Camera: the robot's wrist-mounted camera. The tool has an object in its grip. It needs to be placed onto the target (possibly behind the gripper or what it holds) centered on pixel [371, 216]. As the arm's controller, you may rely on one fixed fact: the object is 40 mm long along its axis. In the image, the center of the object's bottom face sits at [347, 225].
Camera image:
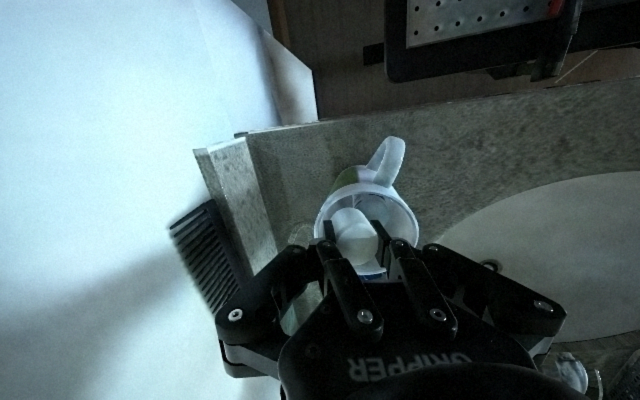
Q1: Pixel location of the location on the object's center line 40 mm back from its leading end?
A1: [356, 245]
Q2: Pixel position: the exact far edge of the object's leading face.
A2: [350, 242]
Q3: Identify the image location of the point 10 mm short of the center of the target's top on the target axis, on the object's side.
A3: [372, 221]
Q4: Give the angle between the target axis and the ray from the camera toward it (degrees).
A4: 30°
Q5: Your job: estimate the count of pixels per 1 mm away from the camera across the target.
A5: 0.9
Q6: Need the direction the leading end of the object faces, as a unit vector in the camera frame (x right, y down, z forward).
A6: [-0.02, -0.25, 0.97]
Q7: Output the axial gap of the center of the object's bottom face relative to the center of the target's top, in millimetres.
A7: 16.6 mm
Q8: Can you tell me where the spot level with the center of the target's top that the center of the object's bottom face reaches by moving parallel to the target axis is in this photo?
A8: [348, 216]
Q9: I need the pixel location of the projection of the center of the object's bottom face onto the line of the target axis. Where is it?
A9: [372, 225]
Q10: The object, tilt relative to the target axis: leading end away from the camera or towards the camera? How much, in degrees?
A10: Away, 10°
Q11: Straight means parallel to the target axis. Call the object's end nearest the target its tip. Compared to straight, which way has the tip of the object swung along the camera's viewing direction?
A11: Away from the camera
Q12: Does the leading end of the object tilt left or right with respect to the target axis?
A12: Left
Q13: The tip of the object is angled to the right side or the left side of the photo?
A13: It is angled to the left side.
